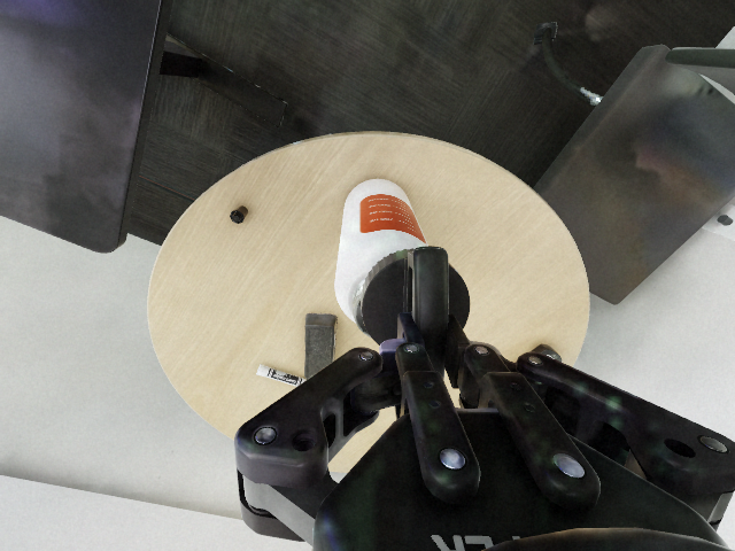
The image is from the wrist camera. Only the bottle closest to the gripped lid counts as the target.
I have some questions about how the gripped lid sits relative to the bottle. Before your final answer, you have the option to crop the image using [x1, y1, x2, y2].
[250, 110, 550, 410]
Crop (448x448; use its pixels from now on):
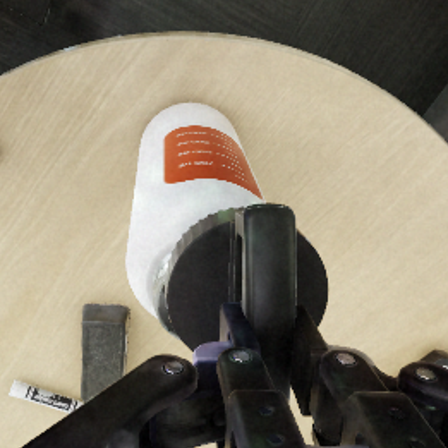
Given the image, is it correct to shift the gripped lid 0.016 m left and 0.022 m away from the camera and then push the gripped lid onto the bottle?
Not yet. Swing the gripped lid's back end 3° left and 13° away from the camera, pivoting on its leading end. Then make that move, and guide it straight on.
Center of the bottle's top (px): [210, 305]
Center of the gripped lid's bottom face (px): [239, 279]
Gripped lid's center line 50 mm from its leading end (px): [261, 330]
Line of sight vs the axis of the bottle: 38°
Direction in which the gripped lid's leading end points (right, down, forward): [-0.02, -0.29, 0.96]
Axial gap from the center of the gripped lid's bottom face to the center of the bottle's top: 0.013 m
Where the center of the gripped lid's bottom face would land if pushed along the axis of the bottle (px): [236, 264]
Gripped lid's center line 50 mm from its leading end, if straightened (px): [258, 357]
